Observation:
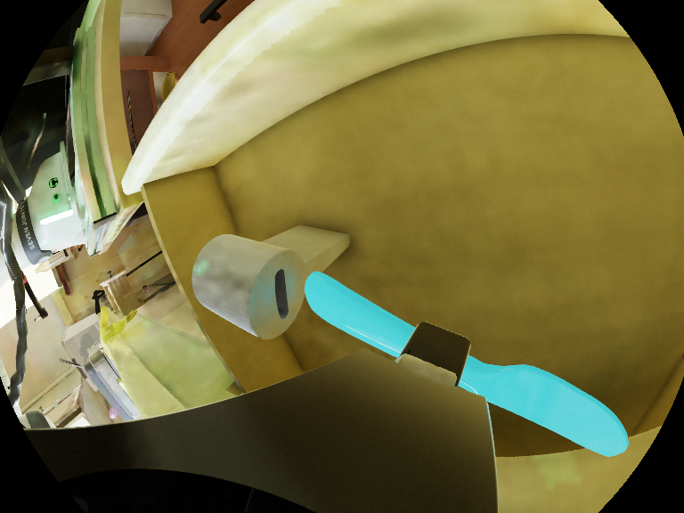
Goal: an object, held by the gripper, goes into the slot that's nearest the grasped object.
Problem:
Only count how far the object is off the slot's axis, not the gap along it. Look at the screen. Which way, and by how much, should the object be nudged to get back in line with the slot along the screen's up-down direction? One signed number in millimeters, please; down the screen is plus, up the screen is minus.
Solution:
+8.4 mm

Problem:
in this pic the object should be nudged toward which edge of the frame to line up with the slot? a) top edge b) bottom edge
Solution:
b

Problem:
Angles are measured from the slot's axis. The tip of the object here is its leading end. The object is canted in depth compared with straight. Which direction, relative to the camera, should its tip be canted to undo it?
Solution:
Toward the camera

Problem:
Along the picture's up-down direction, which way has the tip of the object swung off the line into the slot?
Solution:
Upward

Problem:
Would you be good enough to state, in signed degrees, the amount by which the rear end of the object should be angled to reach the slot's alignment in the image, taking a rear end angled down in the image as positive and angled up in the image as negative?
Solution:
-11°

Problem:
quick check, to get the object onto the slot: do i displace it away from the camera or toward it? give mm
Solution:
toward the camera, 12.4 mm
